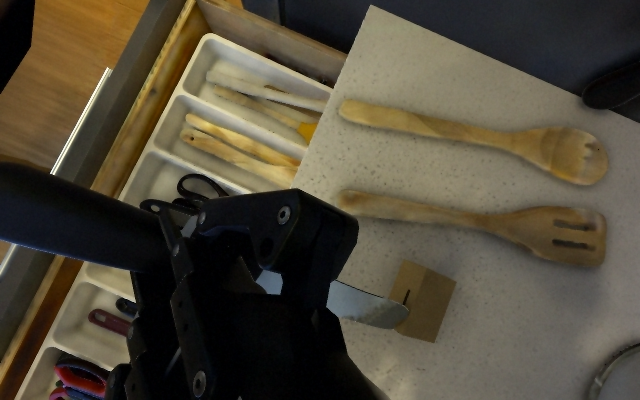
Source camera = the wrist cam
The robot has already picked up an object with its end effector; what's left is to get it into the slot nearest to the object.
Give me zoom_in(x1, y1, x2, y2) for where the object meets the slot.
zoom_in(330, 270, 440, 380)
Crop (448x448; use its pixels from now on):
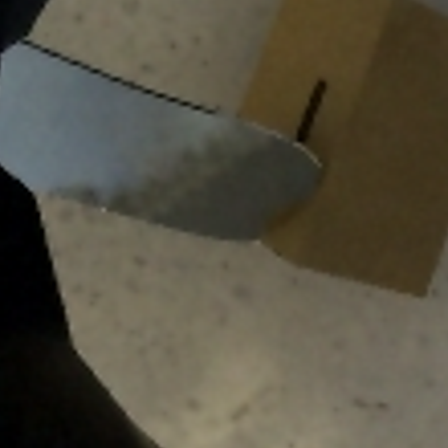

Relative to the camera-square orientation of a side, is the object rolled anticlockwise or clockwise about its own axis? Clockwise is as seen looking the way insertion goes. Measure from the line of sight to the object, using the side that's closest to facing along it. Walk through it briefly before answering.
Across its leading end, its midline runs from (285, 225) to (321, 182)
Square to the camera, that would run from (297, 235) to (309, 173)
So it's rolled about 33° clockwise
So: clockwise

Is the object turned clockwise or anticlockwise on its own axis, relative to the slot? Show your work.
Across its leading end, its midline runs from (285, 225) to (321, 182)
Matched to the slot, that would run from (292, 232) to (314, 175)
So it's rolled about 21° clockwise
So: clockwise

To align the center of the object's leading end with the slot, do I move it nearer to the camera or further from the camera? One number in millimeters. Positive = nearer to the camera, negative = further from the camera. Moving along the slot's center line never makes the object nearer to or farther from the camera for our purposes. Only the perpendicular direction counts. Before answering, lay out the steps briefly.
Leading end at (303, 204), slot at (298, 143)
Gap along the axis ≈ 0.2 mm
Pushed straight in, it lands at (304, 204)
Its miss has a component of 18.4 px nearer to the camera
Scale that way ≈ 3.97 px/mm
Offset = 18.4 / 3.97 = 4.6 mm
So: -4.6

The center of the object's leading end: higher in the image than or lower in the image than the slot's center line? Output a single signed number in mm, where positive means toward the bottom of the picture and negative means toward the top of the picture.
11.6

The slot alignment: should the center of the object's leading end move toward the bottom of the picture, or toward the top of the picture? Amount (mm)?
11.6 mm up

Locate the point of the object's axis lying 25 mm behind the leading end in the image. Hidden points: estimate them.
(225, 181)

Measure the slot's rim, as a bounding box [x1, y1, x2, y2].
[272, 78, 325, 209]

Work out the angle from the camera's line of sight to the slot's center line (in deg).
38

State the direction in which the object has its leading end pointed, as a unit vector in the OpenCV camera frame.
[0.76, 0.38, 0.52]
